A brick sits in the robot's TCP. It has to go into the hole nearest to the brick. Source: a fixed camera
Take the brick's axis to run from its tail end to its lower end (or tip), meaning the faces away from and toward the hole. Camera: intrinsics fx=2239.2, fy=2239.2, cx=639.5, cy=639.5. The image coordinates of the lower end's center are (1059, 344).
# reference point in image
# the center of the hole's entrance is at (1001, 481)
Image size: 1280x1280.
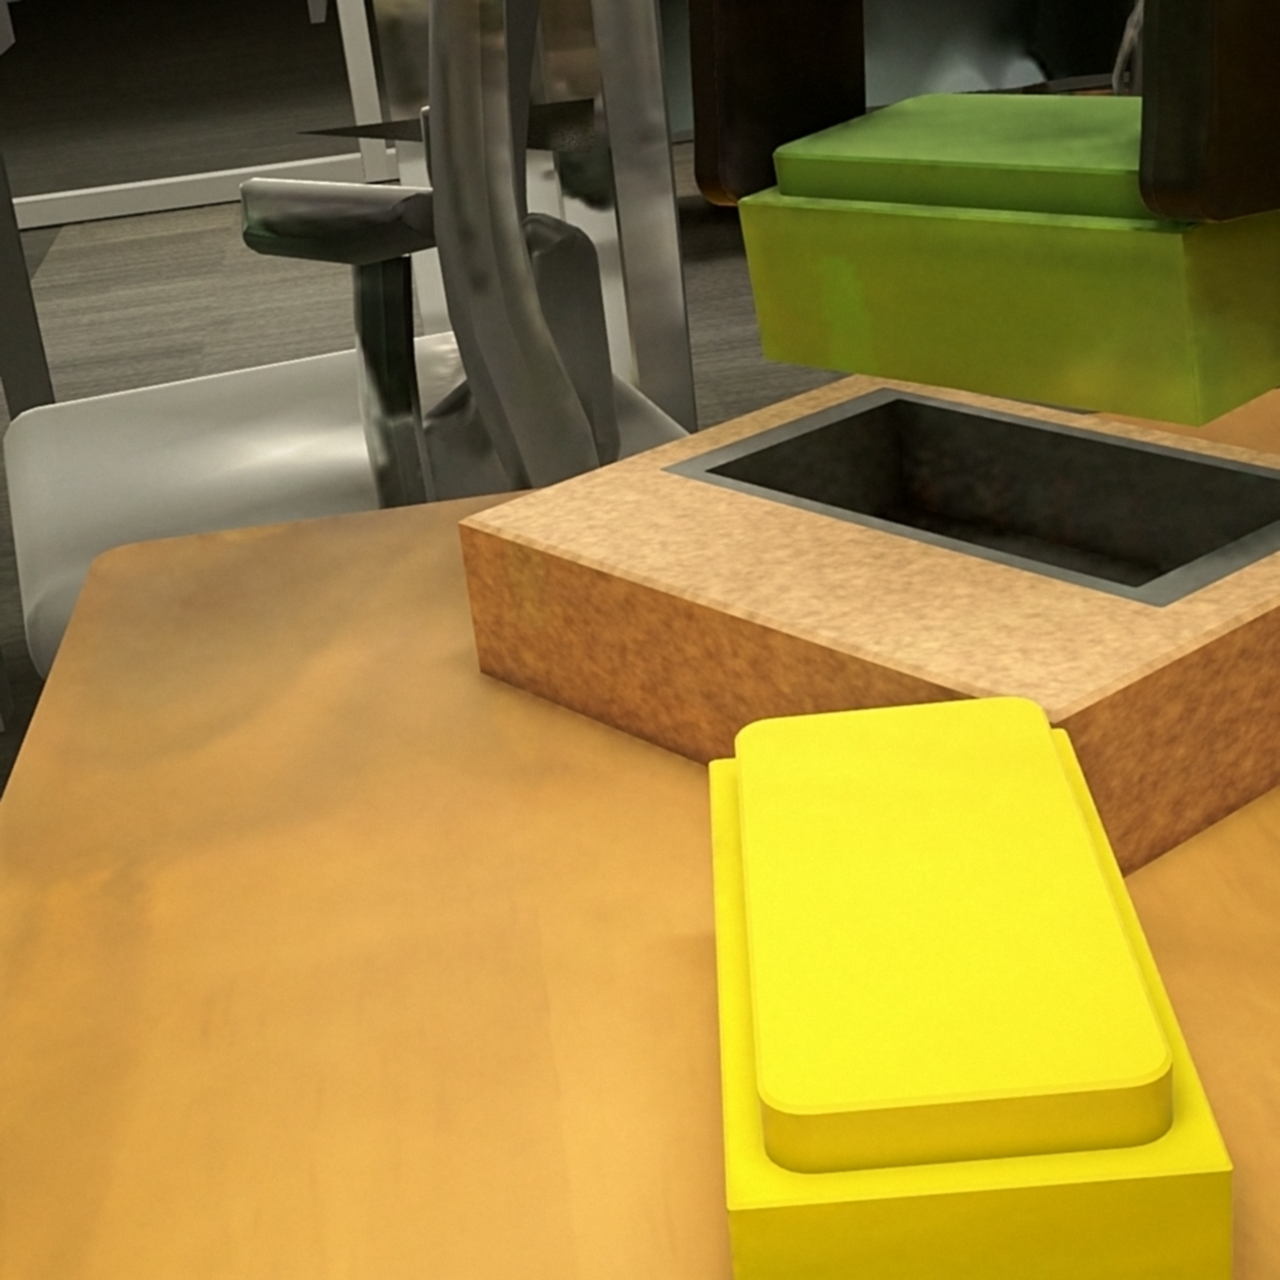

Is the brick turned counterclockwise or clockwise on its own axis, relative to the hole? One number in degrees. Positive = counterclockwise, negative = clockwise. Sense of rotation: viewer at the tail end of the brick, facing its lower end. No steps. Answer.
-1

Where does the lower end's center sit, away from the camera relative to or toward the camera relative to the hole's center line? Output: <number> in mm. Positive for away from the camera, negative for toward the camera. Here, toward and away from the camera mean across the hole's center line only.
-1.6

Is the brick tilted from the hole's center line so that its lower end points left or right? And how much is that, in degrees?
right, 5 deg

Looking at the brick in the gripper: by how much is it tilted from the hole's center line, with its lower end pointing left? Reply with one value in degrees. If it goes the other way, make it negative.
-5
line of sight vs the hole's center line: 71 deg
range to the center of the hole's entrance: 26.0 cm

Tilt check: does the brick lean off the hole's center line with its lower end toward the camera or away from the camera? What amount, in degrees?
away, 1 deg
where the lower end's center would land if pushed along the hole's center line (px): (1064, 482)
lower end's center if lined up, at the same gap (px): (995, 344)
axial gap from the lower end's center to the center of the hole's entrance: 16.1 mm
